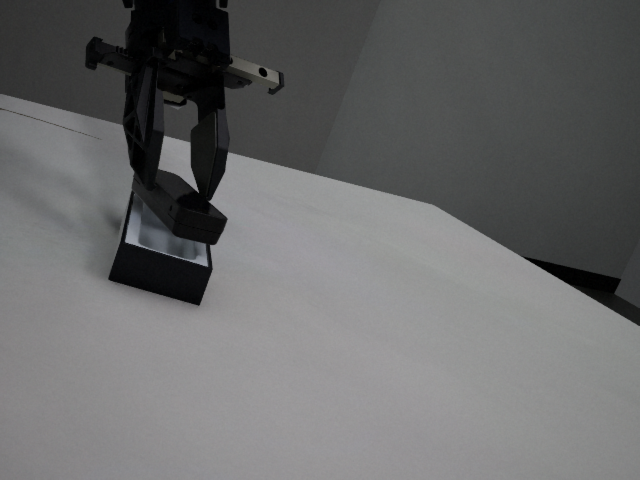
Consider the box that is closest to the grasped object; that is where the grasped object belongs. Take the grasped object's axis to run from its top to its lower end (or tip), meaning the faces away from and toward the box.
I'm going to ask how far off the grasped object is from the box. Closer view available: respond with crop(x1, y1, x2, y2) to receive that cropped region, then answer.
crop(100, 170, 230, 300)
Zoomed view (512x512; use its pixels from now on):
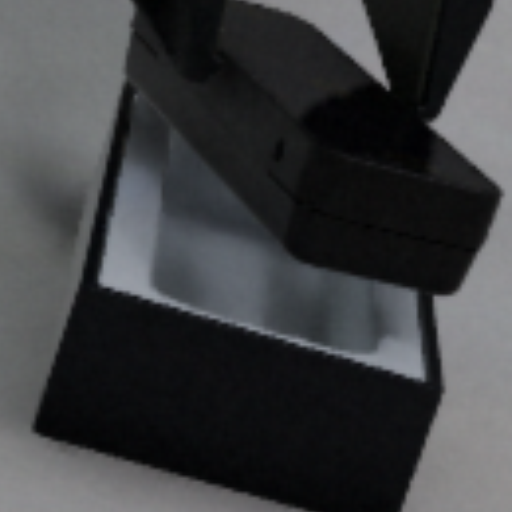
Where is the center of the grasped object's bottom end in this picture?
[278, 181]
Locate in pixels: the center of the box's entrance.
[270, 216]
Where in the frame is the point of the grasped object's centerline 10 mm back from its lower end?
[301, 114]
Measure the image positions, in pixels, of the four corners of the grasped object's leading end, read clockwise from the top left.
[114, 72], [269, 112], [465, 305], [289, 264]
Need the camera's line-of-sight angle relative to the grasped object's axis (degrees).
77.7 degrees
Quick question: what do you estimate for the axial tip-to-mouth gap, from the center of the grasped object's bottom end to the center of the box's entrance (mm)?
5 mm
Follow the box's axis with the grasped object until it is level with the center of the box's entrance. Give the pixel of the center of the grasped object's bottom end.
[266, 215]
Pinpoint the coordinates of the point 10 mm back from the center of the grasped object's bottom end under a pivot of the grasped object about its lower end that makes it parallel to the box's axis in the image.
[300, 114]
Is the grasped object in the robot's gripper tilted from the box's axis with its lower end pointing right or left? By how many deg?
left, 0.3 degrees
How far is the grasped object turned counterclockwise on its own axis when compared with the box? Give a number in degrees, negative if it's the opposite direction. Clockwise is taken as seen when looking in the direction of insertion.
+17.6
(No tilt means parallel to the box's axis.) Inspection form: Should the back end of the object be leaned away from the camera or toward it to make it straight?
The back end should be leaned 3.3° toward the camera.
